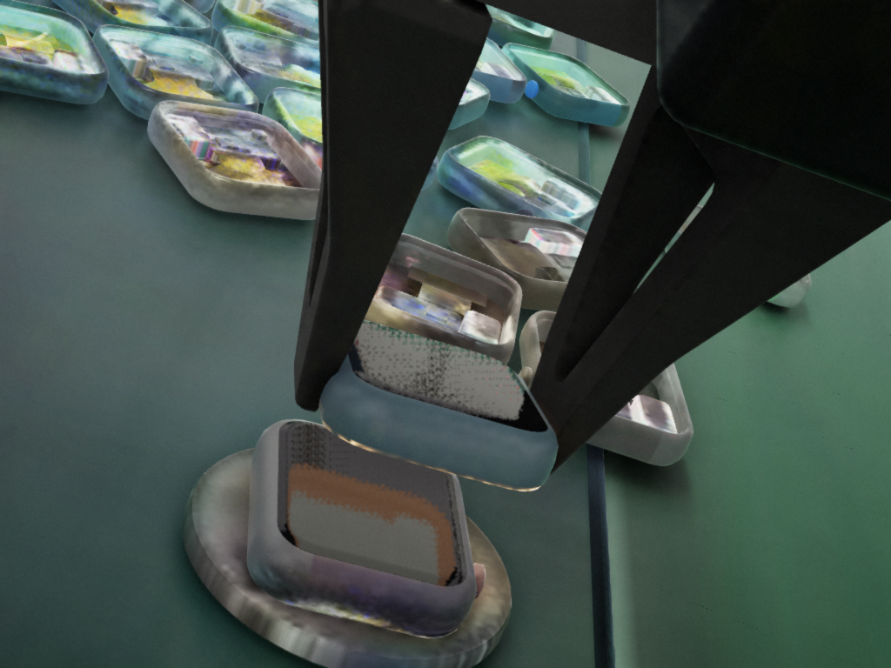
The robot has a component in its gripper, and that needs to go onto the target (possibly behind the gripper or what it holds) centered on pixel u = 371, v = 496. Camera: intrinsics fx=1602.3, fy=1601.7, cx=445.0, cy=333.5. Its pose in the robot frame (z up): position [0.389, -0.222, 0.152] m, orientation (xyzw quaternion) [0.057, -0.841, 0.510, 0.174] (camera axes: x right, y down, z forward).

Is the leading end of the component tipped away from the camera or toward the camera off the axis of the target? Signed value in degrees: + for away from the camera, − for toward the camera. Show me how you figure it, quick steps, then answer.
If it were straight, the component would be seen about 62° from end-on
It's seen about 74° from end-on
Its top leans 74 - 62 = 12° away from the camera, so its leading end points toward the camera
Final answer: -12

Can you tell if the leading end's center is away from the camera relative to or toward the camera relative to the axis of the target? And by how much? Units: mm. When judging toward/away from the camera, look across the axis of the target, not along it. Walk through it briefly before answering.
Leading end at (421,422), target at (371,496)
Gap along the axis ≈ 15.3 mm
Pushed straight on, it lands at (389,498)
Its miss has a component of 4.9 px away from the camera
Scale that way ≈ 3.16 px/mm
Offset = 4.9 / 3.16 = 1.6 mm
Final answer: Away, 1.6 mm

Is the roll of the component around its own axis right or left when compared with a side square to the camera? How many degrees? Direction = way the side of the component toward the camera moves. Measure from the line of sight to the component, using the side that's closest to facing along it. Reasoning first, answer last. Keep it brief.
Across its leading end, its midline runs from (312,392) to (526,452)
Square to the camera, that would run from (314,385) to (528,460)
So it's rolled about 13° right
Final answer: Right, 13°

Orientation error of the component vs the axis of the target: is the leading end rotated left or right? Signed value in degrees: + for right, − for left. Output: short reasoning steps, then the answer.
Leading end at (421,422)
10 mm back along its center line: (441,366)
If it were straight, that would be at (443,371)
The difference has a component of 3.6 px left
At about 6.3 px/mm, that's 3.6 / 6.3 = 0.6 mm
Its top leans asin(0.6 / 10) = 3° that way, so its leading end points right
Final answer: 3

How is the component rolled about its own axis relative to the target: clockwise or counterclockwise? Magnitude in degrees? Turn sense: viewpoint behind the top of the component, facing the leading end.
Clockwise, 1°

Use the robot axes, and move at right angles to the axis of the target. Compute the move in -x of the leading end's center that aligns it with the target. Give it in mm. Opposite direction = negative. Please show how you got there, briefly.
Move right ≈ -2.9 mm, along [-0.97, 0.26, 0.00]
Move away from the camera ≈ -1.6 mm, along [-0.26, -0.97, 0.00]
x: -2.9 × -0.97 + -1.6 × -0.26 = 3.2 mm
Final answer: -3.2

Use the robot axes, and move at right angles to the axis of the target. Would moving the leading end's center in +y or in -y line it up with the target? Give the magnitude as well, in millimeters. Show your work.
Move right ≈ -2.9 mm, along [-0.97, 0.26, 0.00]
Move away from the camera ≈ -1.6 mm, along [-0.26, -0.97, 0.00]
y: -2.9 × 0.26 + -1.6 × -0.97 = 0.8 mm
Final answer: +y, 0.8 mm

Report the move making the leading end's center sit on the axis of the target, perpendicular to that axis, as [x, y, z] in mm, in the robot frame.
[3.2, 0.8, 0.0]

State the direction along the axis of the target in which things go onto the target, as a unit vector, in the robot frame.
[0.00, 0.00, -1.00]

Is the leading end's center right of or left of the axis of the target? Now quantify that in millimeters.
Right, 2.9 mm

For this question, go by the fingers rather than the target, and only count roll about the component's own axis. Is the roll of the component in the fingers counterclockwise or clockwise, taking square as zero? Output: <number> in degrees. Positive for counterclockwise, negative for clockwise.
-1

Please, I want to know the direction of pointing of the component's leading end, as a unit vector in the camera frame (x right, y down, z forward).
[-0.32, 0.92, 0.22]

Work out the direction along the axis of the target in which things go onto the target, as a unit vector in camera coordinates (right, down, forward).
[-0.35, 0.84, 0.42]

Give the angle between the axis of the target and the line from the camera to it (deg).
59°

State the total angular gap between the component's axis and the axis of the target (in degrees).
12°
